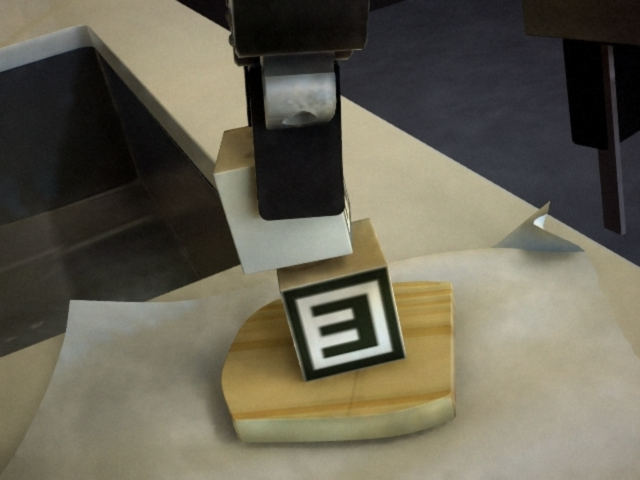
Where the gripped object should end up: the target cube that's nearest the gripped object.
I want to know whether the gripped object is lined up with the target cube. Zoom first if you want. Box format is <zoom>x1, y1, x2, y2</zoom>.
<zoom>200, 150, 470, 420</zoom>
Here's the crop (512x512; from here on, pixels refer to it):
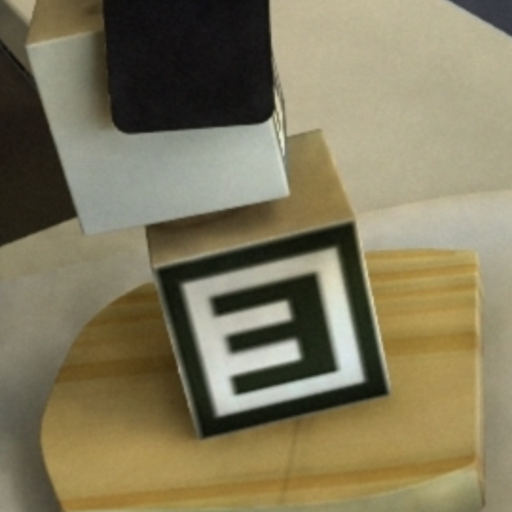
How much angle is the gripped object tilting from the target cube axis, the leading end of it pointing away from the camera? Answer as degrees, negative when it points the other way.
0
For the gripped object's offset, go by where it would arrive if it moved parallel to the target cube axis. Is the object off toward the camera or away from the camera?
away from the camera
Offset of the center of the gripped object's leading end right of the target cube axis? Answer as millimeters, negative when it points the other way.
-6.4
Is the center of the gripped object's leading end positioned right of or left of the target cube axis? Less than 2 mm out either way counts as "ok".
Left
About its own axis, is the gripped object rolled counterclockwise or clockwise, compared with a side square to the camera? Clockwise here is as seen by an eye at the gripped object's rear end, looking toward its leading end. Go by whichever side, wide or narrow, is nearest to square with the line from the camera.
Clockwise
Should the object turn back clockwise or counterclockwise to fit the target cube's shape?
counterclockwise
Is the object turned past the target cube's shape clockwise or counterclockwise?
clockwise
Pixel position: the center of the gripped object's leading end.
x=189, y=168
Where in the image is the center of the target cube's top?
x=240, y=192
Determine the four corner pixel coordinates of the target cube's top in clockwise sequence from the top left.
x=135, y=171, x=322, y=125, x=357, y=216, x=148, y=267
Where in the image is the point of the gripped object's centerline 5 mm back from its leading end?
x=181, y=138
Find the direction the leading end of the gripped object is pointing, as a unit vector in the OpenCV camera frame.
[0.22, 0.86, 0.46]
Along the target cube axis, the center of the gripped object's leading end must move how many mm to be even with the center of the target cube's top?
4.0 mm
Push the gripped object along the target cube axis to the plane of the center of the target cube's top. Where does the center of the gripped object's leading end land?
x=195, y=191
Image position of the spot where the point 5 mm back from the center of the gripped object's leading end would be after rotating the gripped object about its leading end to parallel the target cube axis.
x=181, y=138
